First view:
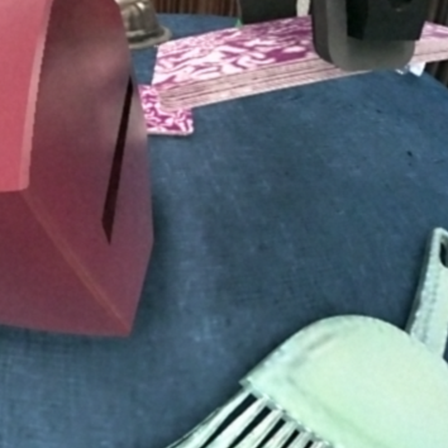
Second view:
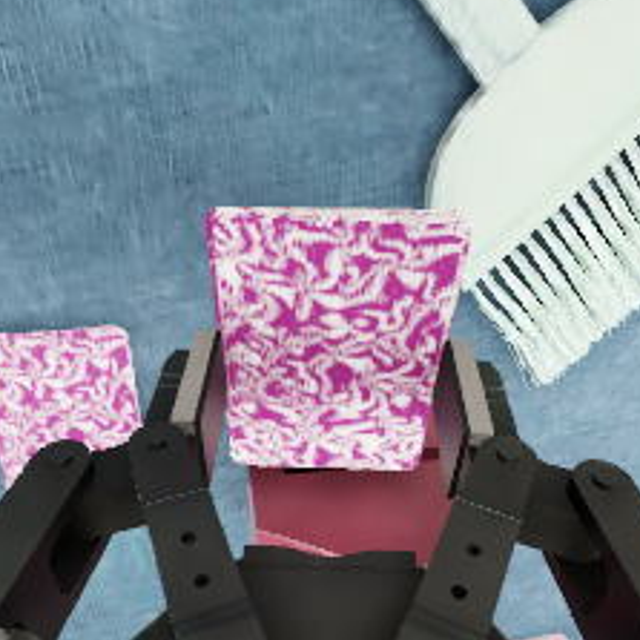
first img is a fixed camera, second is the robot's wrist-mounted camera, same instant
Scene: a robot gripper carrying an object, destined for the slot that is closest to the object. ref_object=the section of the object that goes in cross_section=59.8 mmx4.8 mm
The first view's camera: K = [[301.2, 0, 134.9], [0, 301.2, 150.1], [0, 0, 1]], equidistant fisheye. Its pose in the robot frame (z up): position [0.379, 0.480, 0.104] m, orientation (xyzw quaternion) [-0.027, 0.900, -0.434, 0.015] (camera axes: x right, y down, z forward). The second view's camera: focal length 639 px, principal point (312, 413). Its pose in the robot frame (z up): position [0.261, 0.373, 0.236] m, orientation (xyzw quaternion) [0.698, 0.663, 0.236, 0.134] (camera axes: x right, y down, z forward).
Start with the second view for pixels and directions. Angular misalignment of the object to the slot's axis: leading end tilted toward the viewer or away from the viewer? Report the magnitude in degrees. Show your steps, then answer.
If it were straight, the object would be seen about 44° from end-on
It's seen about 38° from end-on
Its tail end leans 44 - 38 = 6° toward the viewer, so its leading end points away from the viewer
Answer: away, 6 degrees
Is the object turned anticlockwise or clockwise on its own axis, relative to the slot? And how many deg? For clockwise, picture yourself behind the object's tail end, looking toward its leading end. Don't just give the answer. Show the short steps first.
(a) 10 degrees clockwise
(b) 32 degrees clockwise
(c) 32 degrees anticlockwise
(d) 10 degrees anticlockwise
Across its leading end, its midline runs from (237, 460) to (413, 465)
Matched to the slot, that would run from (237, 473) to (410, 453)
So it's rolled about 10° clockwise
Answer: a
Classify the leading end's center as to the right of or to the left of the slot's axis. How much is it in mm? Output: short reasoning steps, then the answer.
Leading end at (325, 463), slot at (370, 460)
Gap along the axis ≈ 10.1 mm
Pushed straight in, it lands at (324, 484)
Its miss has a component of 44.0 px to the left
Scale that way ≈ 2.97 px/mm
Offset = 44.0 / 2.97 = 14.8 mm
Answer: left, 14.8 mm
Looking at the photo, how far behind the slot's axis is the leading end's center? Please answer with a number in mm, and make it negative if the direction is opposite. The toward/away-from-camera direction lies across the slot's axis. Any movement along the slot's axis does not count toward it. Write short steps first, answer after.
The second view: leading end at (325, 463), slot at (370, 460)
The first view: leading end at (157, 67), slot at (122, 134)
Let g be the gap along the axis, d the offset away from the second view's camera, and s the offset to the right in the second view
s ≈ -14.8 mm
In the second view it looks -2.8 mm out along the axis: 0.7 g + 0.71 d + 0.03 s = -2.8
In the first view it looks -17.2 mm across the axis (down is positive): 0.94 d + 0.33 s = -17.2
Solving: g = 9.9 mm, d = -13.1 mm
Answer: -13.1
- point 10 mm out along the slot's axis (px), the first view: (162, 128)
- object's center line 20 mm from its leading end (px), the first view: (226, 51)
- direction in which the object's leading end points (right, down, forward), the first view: [-0.95, 0.20, 0.22]
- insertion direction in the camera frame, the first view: [-0.98, 0.12, 0.18]
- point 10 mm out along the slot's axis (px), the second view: (373, 439)
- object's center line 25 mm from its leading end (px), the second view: (328, 409)
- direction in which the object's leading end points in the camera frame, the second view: [-0.02, 0.68, 0.74]
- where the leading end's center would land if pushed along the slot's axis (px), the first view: (121, 73)
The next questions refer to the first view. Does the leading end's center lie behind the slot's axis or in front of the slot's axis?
behind
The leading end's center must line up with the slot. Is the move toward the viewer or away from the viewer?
toward
